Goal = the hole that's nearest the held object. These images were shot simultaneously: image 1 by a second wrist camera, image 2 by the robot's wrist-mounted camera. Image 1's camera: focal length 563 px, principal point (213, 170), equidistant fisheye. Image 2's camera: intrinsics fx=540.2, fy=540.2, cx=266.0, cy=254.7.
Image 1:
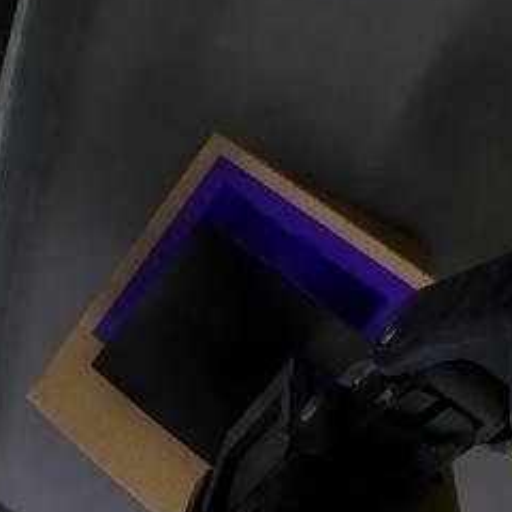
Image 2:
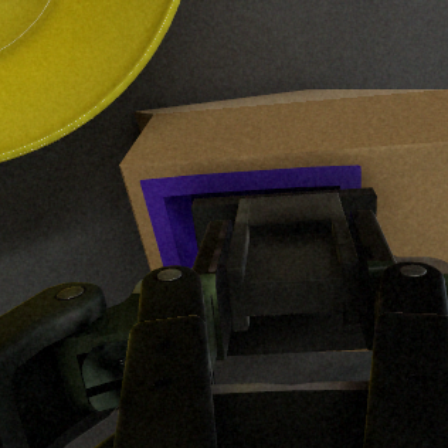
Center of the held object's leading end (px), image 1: (227, 356)
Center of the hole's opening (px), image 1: (248, 319)
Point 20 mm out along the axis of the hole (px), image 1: (234, 321)
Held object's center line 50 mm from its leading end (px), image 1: (197, 419)
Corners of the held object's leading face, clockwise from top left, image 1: (203, 214), (372, 340), (249, 482), (92, 363)
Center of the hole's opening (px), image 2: (261, 266)
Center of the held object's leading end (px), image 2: (288, 276)
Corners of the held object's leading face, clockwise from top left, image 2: (194, 198), (373, 186), (371, 345), (215, 353)
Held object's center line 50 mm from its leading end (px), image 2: (291, 362)
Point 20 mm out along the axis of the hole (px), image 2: (255, 301)
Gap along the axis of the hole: 10.8 mm
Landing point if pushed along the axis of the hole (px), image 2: (289, 258)
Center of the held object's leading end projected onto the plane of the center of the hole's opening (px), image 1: (235, 352)
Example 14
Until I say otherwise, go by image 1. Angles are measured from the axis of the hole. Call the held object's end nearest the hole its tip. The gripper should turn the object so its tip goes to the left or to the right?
So the tip goes to the right.
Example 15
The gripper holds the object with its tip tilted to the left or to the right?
The tip is tilted to the left.
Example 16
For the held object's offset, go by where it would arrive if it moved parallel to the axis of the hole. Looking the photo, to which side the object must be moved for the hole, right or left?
Right
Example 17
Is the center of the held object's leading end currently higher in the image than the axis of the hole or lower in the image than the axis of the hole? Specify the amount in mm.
Lower, 10.6 mm
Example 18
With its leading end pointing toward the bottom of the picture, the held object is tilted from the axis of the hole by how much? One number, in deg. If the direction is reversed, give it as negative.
-9.9
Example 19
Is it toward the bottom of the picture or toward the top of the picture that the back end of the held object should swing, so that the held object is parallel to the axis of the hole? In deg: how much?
Up, 9.9°
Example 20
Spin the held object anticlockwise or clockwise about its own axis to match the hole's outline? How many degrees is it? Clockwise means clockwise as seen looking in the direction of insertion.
Anticlockwise, 1.8°
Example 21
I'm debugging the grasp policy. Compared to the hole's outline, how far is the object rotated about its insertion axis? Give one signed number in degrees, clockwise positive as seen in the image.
1.8°
